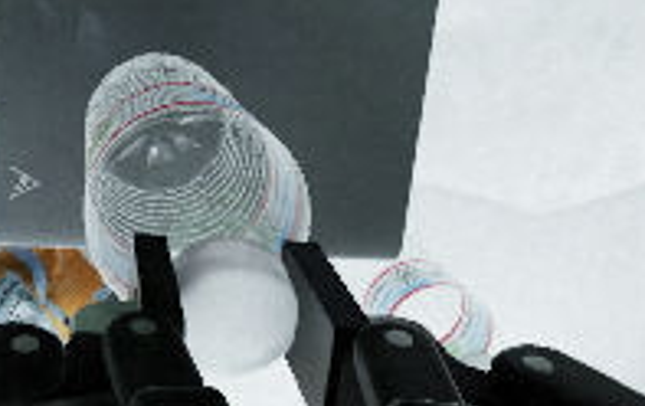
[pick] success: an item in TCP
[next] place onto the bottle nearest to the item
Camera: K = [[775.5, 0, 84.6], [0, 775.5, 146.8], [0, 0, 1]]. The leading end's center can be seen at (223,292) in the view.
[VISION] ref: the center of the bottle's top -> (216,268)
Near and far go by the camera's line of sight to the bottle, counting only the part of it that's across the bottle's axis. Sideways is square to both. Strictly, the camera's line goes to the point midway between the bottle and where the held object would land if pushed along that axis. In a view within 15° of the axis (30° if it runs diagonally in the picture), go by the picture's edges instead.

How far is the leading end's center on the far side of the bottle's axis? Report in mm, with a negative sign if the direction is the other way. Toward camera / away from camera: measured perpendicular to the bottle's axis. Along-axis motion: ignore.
-3.5

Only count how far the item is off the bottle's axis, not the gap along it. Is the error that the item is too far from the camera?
No

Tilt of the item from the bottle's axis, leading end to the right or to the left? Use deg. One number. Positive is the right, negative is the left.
3

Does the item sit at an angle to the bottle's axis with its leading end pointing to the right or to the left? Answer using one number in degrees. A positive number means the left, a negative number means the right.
-3

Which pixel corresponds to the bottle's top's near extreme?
(195,215)

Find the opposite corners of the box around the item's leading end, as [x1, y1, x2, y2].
[158, 235, 289, 346]

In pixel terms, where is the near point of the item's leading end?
(202,240)

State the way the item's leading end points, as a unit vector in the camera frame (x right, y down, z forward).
[0.01, -0.40, 0.92]

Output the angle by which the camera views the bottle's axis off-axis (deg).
24

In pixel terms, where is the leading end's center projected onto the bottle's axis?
(231,306)

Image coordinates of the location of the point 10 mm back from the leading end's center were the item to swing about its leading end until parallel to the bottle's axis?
(232,314)

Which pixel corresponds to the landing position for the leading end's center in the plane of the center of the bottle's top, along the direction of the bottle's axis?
(209,256)

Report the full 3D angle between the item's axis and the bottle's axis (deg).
10

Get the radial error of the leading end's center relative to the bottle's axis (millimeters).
3.5
